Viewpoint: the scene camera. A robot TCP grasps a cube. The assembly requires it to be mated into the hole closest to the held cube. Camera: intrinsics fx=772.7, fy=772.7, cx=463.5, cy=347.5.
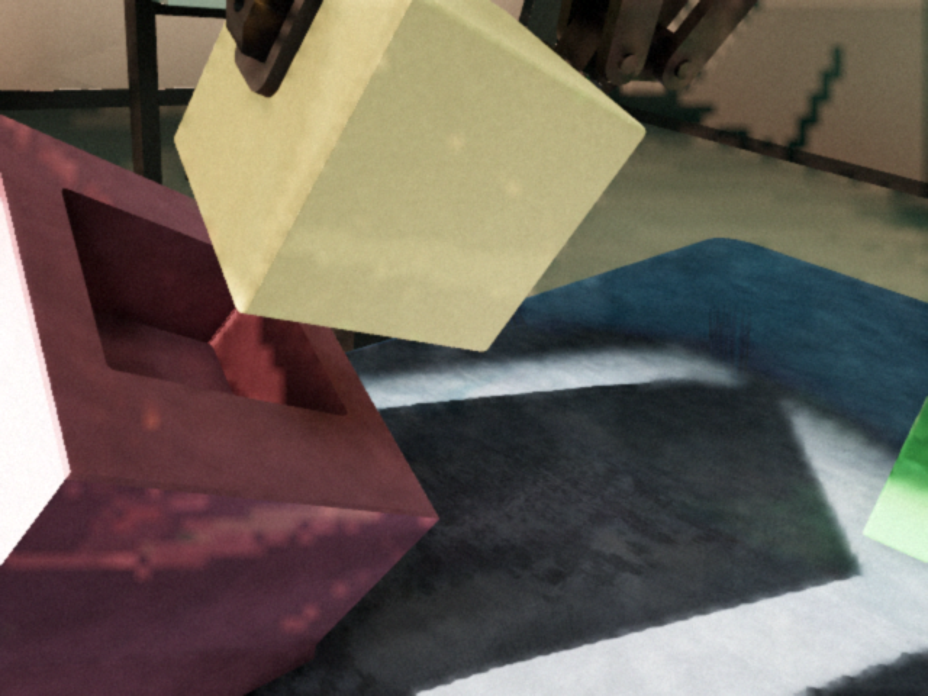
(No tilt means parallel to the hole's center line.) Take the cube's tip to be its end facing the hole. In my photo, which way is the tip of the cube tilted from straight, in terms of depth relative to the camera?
Away from the camera
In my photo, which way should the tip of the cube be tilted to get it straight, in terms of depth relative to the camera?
Toward the camera
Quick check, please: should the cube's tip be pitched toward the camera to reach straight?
Yes
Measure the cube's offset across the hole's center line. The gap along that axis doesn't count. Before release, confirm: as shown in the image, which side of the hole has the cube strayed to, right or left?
Right
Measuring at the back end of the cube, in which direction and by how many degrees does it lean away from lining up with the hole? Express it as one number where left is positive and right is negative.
+7.5°
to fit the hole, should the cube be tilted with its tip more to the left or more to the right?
left
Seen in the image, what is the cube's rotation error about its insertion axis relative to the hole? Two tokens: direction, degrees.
clockwise 2.6
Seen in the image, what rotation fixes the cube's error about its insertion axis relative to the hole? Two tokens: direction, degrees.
anticlockwise 2.6
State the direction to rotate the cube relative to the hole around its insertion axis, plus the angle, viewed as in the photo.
counterclockwise, 2.6°
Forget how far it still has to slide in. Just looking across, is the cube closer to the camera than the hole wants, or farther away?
closer
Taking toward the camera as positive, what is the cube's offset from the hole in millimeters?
8.1 mm
